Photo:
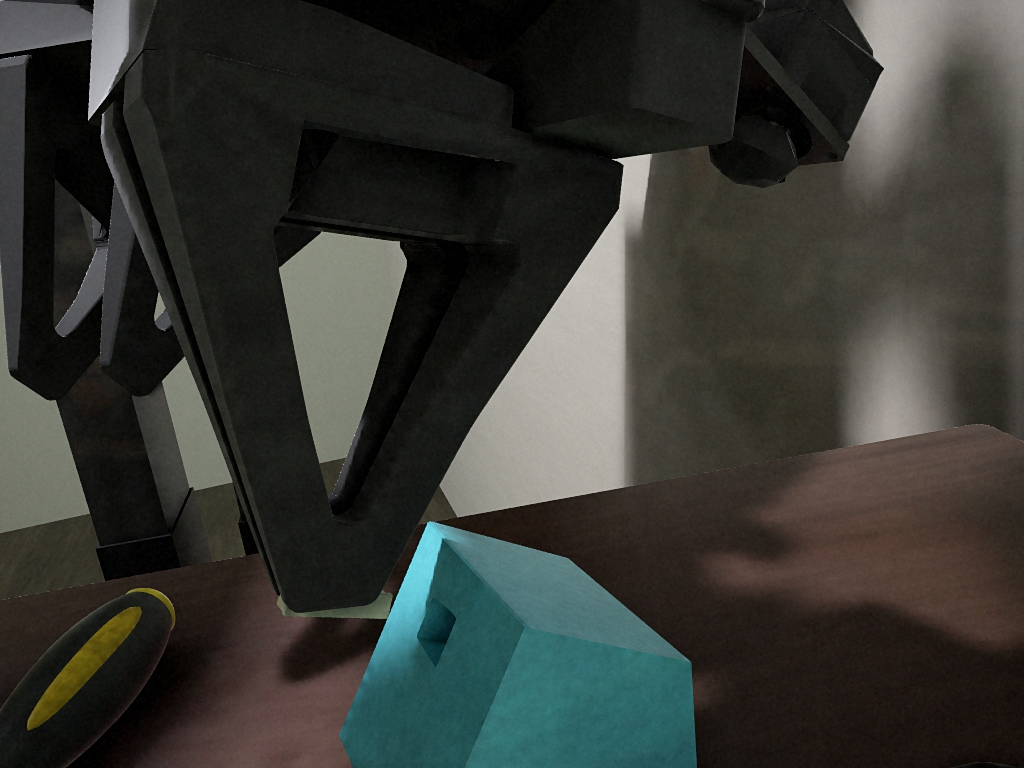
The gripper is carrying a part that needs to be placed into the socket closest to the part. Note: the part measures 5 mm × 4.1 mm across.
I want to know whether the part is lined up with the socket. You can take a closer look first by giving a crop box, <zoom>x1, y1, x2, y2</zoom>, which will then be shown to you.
<zoom>280, 490, 480, 690</zoom>
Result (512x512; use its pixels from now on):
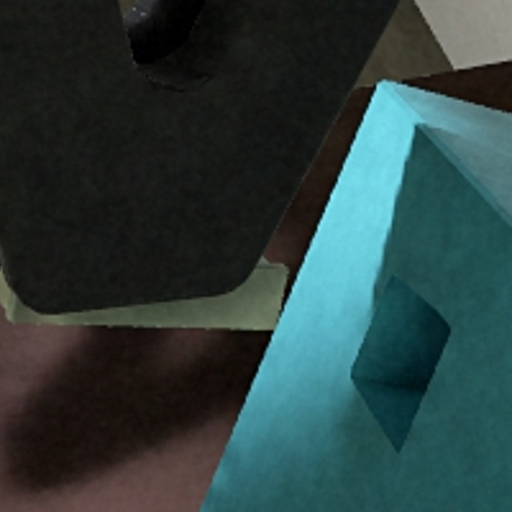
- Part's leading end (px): (268, 287)
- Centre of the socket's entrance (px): (397, 354)
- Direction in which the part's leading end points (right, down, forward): [0.82, 0.18, 0.54]
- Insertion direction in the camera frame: [0.81, 0.31, 0.49]
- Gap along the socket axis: 8.5 mm
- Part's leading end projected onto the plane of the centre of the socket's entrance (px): (380, 310)
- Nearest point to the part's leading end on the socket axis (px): (283, 332)
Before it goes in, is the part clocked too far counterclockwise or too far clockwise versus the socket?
counterclockwise
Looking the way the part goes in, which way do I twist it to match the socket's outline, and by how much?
Clockwise, 8°
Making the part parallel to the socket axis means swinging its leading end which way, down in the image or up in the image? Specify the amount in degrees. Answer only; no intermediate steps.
Down, 8°
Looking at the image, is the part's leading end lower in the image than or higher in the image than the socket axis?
Higher
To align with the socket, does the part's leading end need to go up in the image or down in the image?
Down
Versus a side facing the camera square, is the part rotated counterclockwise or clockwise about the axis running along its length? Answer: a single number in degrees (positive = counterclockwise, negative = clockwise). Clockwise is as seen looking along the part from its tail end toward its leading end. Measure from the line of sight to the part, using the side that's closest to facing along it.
-18
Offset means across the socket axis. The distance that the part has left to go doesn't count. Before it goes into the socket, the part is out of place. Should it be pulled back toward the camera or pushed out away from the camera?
Pulled back
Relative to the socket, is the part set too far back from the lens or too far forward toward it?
Too far back from the lens, 3.6 mm.
